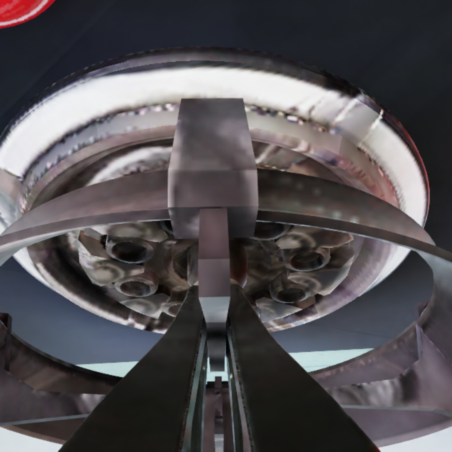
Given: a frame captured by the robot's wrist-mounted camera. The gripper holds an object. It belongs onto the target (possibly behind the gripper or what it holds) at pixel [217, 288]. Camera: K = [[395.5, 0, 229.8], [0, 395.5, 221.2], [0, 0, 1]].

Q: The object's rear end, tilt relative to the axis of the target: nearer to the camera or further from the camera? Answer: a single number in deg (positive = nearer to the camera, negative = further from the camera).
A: 1
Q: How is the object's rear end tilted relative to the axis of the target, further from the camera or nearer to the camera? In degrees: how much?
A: nearer, 1 deg
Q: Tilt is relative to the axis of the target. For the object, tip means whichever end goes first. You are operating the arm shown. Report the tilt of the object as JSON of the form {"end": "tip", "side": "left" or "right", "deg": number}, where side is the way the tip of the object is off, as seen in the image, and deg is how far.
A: {"end": "tip", "side": "left", "deg": 2}
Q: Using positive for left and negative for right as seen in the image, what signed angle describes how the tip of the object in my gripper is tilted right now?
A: 2°
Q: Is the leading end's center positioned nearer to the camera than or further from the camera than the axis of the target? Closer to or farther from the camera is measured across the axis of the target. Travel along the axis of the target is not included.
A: nearer
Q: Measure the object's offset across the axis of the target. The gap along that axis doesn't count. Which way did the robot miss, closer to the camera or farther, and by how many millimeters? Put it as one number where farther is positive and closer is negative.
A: -4 mm
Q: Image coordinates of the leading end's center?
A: (216, 306)
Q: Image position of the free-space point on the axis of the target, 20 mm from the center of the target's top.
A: (216, 324)
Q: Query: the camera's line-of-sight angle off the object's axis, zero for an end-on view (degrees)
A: 63 deg
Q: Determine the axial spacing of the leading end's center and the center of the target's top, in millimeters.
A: 12 mm
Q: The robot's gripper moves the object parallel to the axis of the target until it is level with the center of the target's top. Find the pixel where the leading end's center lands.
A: (216, 285)
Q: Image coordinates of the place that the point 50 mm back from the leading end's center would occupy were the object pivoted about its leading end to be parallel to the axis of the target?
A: (215, 413)
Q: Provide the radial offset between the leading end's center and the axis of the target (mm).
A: 4 mm
